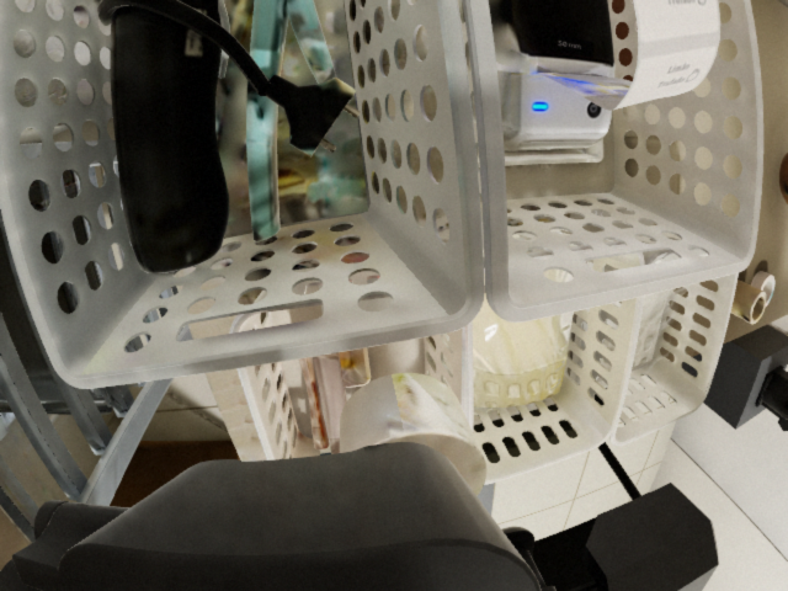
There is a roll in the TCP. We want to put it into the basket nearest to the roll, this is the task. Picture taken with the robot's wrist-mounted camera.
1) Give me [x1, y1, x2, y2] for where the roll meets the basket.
[90, 60, 580, 550]
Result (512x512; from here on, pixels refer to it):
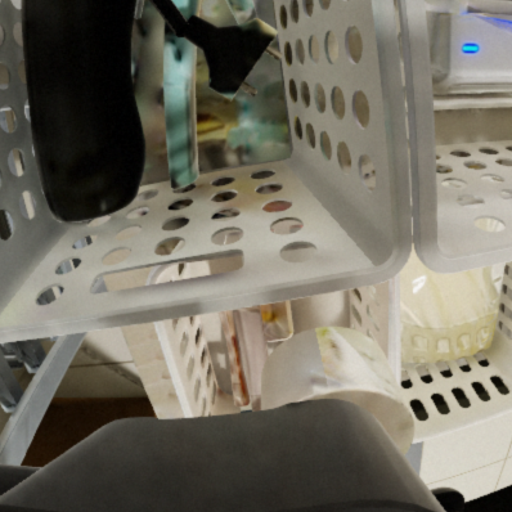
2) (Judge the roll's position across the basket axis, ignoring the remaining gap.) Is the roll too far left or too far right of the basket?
right
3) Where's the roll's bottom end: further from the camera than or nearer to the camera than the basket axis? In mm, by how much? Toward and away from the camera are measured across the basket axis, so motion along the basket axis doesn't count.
Nearer, 18.7 mm
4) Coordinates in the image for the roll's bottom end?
(325,380)
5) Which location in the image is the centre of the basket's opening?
(286,383)
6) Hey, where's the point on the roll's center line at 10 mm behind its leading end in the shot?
(328,394)
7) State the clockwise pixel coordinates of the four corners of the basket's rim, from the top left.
(146,267), (391,237), (385,453), (213,478)
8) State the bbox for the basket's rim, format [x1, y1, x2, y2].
[146, 237, 391, 478]
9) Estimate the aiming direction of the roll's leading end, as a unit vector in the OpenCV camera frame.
[-0.12, -0.35, 0.93]
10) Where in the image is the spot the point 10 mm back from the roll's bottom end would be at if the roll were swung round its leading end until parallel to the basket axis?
(329,394)
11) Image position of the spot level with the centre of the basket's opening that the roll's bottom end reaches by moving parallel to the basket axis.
(316,349)
